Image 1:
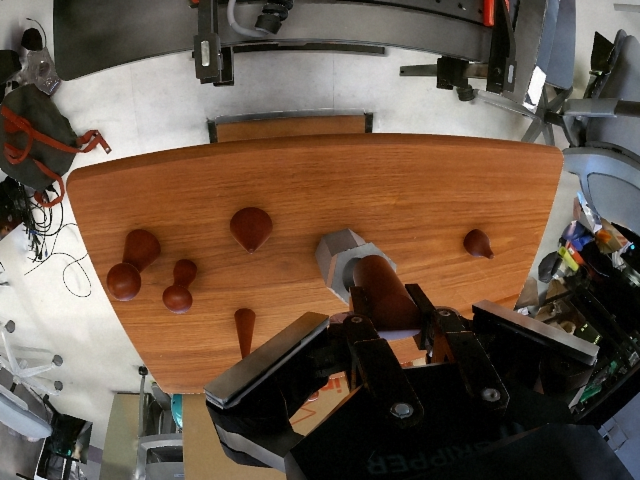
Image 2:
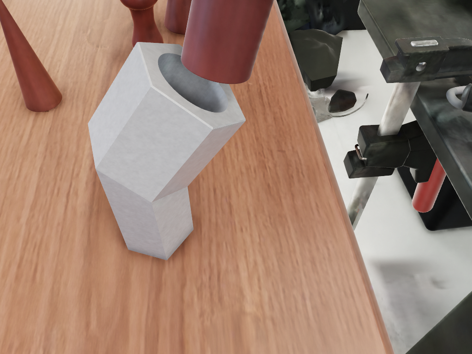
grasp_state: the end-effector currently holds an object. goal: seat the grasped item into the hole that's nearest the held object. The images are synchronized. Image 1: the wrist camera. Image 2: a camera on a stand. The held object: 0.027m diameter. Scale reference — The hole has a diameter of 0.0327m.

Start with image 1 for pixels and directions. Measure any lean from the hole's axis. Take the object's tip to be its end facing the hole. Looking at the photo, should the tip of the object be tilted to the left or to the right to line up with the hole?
To the left.

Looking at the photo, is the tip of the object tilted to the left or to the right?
To the right.
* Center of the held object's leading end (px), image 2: (216, 66)
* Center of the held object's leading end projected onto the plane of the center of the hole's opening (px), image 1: (368, 273)
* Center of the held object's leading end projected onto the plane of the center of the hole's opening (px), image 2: (199, 88)
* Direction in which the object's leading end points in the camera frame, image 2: [-0.26, 0.76, 0.60]
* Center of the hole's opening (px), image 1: (364, 276)
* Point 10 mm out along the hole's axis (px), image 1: (367, 276)

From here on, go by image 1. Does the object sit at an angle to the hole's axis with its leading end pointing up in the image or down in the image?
Up

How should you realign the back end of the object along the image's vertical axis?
Tilt it up
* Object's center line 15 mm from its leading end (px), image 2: (225, 27)
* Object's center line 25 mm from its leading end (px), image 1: (378, 287)
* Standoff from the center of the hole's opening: 11 mm
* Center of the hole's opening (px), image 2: (194, 82)

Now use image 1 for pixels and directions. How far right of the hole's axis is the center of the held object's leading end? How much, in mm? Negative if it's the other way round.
3

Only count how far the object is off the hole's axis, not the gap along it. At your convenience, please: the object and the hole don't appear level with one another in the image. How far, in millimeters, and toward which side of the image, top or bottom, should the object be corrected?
Toward the bottom, 2 mm
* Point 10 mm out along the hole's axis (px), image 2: (208, 62)
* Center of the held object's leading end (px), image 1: (372, 273)
